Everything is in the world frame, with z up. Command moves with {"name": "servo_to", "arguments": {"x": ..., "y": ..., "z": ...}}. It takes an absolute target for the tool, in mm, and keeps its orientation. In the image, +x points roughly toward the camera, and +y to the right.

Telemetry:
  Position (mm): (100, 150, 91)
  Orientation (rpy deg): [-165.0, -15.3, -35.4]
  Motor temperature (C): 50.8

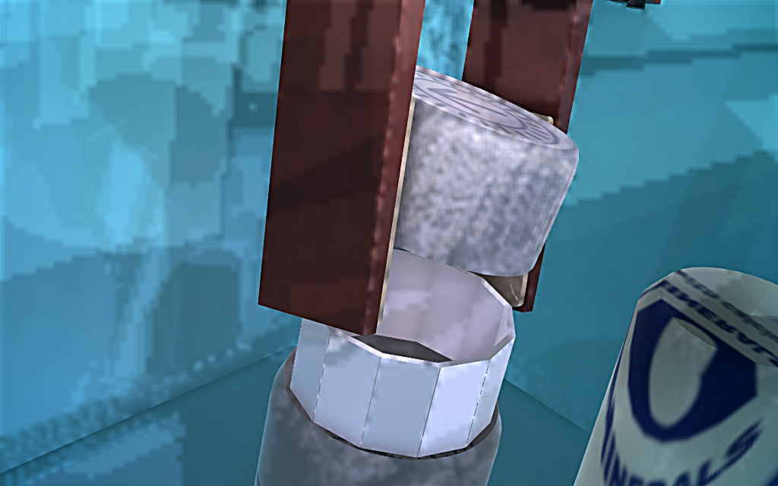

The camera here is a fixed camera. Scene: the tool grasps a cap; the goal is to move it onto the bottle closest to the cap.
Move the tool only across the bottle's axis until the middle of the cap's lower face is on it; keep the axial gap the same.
{"name": "servo_to", "arguments": {"x": 107, "y": 152, "z": 91}}
